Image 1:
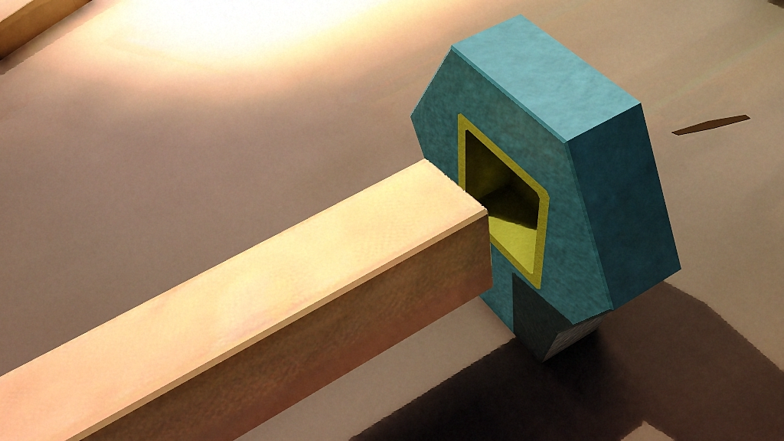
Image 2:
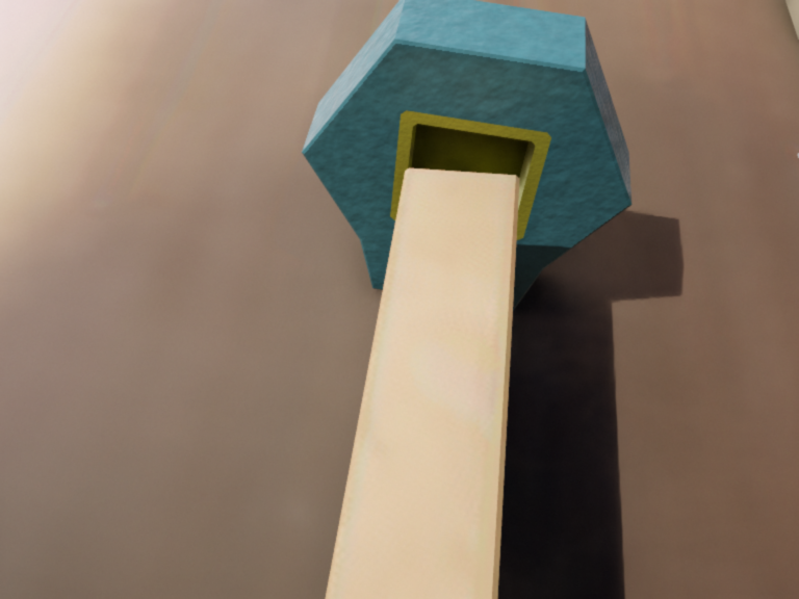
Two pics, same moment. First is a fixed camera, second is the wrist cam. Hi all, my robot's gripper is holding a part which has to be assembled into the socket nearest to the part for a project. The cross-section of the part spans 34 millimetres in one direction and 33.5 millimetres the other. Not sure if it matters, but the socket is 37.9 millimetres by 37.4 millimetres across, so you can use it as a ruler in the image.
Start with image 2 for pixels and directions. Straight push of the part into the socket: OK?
No. Turn the part 6° clockwise, as seen from its tail end. Then guide it straight in.
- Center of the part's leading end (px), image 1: [459, 222]
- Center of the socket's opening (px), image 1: [499, 202]
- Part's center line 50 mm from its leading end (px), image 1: [324, 296]
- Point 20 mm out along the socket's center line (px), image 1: [448, 229]
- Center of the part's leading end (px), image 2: [460, 212]
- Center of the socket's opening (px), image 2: [465, 179]
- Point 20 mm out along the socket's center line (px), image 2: [459, 223]
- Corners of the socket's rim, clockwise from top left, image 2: [413, 122], [536, 142], [512, 230], [402, 213]
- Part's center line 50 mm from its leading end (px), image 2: [445, 340]
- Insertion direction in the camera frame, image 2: [0.14, -0.75, 0.64]
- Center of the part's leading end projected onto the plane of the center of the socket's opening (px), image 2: [465, 178]
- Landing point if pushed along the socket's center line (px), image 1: [498, 201]
